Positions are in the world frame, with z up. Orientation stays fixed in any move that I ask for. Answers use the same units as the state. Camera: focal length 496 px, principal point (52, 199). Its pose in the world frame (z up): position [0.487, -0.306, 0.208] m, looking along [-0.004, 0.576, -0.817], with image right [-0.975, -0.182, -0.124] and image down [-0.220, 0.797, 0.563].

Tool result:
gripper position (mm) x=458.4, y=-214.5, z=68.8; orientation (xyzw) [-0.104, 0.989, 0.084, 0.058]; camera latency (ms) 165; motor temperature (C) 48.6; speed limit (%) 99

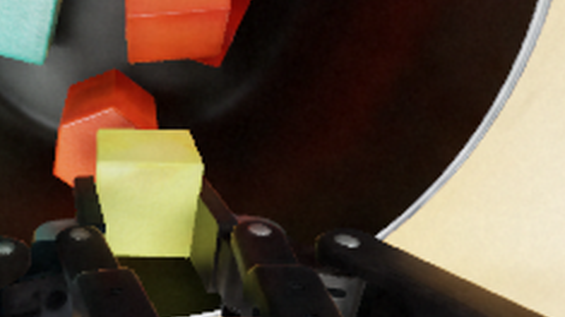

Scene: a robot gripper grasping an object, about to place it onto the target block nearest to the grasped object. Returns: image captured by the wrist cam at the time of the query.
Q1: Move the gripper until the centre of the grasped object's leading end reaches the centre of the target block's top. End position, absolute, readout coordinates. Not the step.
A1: x=470.4, y=-209.7, z=55.9

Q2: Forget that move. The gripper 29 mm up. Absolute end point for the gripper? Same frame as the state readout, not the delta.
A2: x=458.4, y=-214.5, z=97.8
